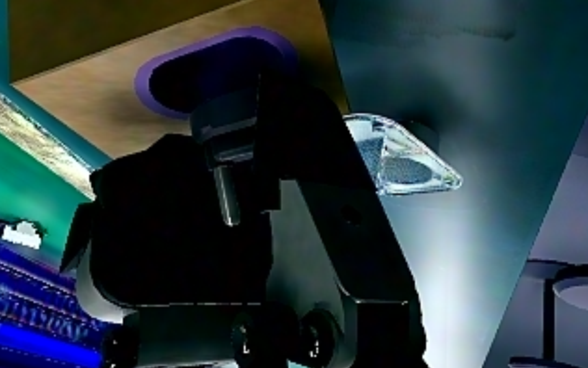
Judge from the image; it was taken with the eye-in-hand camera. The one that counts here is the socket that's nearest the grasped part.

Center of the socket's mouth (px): [217, 78]
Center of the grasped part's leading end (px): [246, 102]
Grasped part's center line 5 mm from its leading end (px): [251, 122]
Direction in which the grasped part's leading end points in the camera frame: [-0.21, -0.95, 0.23]
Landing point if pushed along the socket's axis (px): [243, 89]
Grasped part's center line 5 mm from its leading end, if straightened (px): [251, 120]
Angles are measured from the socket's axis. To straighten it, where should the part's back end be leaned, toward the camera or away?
It should be leaned toward the camera.
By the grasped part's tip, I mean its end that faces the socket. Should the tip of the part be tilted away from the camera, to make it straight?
Yes
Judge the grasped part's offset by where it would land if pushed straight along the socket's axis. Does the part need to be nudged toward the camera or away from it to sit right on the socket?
Toward it
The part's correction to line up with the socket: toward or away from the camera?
Toward
